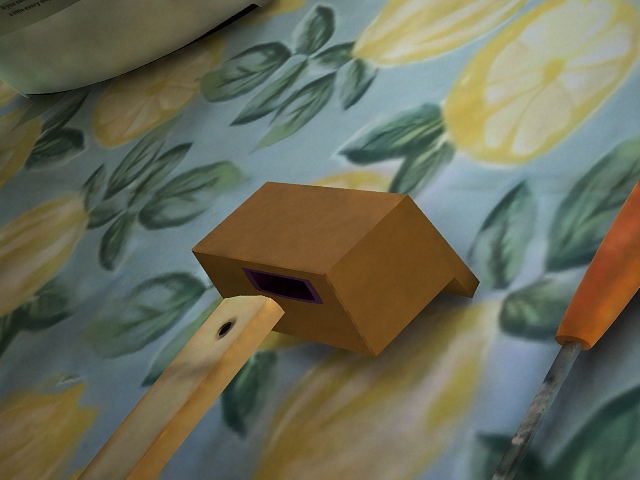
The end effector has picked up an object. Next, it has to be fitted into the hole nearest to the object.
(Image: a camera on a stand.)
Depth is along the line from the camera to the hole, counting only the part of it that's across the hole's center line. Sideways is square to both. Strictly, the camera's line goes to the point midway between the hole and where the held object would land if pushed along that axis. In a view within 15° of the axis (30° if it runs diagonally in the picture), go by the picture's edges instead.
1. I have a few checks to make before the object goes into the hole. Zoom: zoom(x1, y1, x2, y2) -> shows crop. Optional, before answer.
zoom(0, 90, 390, 480)
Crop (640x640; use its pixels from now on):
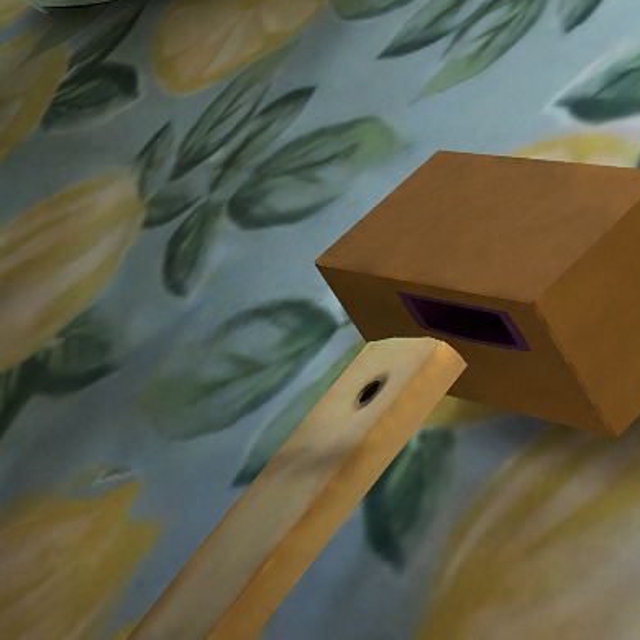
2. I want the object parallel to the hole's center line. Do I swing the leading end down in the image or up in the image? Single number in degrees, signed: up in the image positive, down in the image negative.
-7
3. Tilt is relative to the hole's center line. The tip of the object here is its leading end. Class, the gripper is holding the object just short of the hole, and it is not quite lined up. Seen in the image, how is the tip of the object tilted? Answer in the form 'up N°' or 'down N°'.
up 7°
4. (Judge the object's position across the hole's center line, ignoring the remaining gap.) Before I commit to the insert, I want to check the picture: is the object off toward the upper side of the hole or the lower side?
It's off toward the upper side in the picture.
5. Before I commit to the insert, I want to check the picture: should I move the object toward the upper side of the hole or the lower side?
Move it toward the lower side in the picture.
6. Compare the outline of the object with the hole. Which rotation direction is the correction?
Clockwise
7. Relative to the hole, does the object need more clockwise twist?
Yes.
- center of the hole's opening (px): (462, 322)
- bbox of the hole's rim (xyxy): [411, 297, 515, 345]
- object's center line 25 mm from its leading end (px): (333, 458)
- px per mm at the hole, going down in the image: 5.9
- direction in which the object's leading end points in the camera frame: [0.57, -0.71, 0.41]
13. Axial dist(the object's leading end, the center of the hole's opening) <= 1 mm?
no
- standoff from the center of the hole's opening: 8 mm
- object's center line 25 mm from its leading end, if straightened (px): (319, 445)
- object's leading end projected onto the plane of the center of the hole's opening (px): (455, 316)
